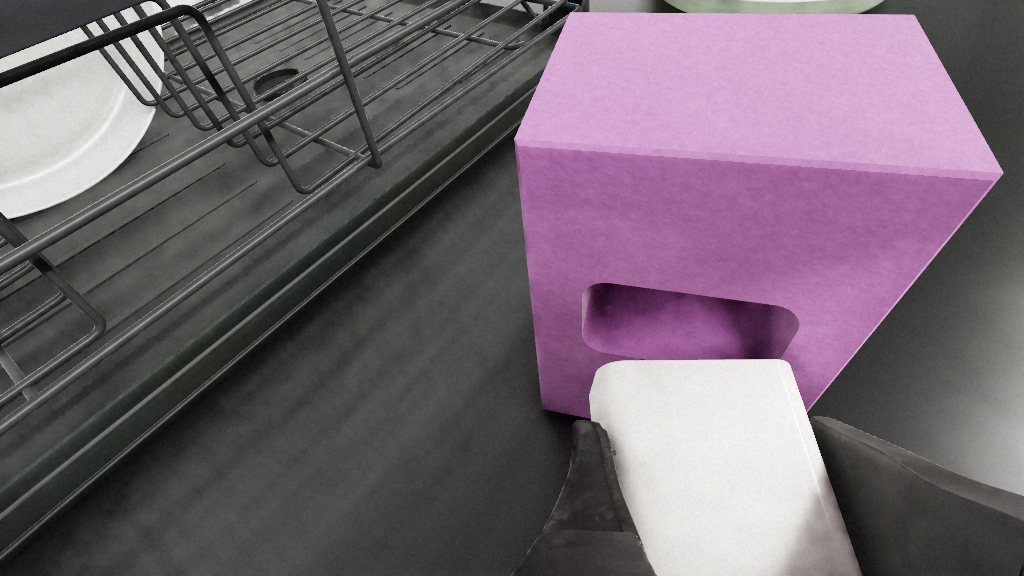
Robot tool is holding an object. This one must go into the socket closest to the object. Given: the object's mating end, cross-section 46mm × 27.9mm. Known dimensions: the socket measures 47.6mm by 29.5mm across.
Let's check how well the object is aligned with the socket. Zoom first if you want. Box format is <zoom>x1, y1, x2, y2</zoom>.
<zoom>490, 176, 890, 576</zoom>
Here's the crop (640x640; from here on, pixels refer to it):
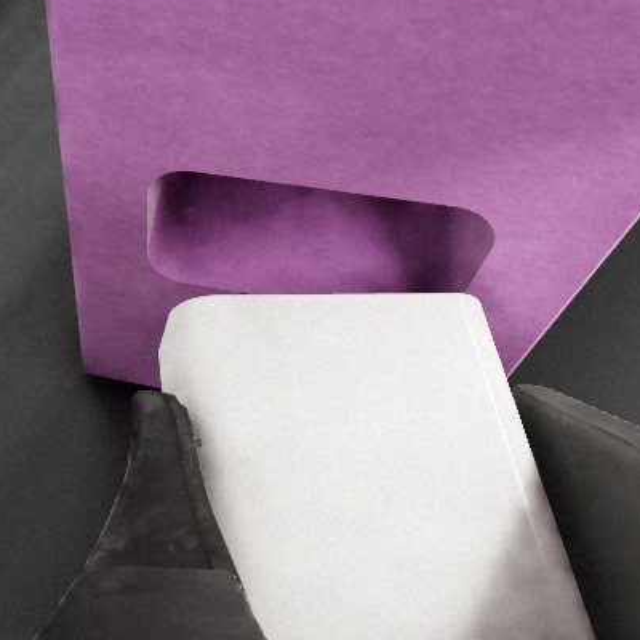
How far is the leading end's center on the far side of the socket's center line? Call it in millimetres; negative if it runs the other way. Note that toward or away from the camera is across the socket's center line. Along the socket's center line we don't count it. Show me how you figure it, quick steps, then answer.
Leading end at (308, 330), socket at (303, 249)
Gap along the axis ≈ 6.7 mm
Pushed straight in, it lands at (310, 294)
Its miss has a component of 43.6 px away from the camera
Scale that way ≈ 3.61 px/mm
Offset = 43.6 / 3.61 = 12.1 mm
Final answer: 12.1
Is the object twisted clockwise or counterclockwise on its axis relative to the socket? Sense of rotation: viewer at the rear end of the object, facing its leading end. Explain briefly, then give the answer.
Across its leading end, its midline runs from (163, 331) to (455, 329)
Matched to the socket, that would run from (162, 336) to (460, 323)
So it's rolled about 5° clockwise
Final answer: Clockwise
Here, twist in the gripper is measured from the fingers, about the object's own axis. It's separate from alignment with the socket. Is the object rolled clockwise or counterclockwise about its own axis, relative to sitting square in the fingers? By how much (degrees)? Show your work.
Across its leading end, its midline runs from (163, 331) to (455, 329)
Square in the fingers, that would run from (163, 331) to (455, 329)
So it's rolled about 0°
Final answer: 0 deg
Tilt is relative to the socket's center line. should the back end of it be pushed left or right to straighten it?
left
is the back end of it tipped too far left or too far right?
right
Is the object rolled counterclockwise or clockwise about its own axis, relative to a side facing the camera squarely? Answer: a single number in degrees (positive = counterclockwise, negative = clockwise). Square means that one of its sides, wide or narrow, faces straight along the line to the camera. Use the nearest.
-19
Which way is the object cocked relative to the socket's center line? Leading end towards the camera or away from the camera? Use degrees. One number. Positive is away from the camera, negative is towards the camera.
-9
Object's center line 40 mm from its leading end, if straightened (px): (294, 606)
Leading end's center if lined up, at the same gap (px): (301, 286)
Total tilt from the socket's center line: 16 deg
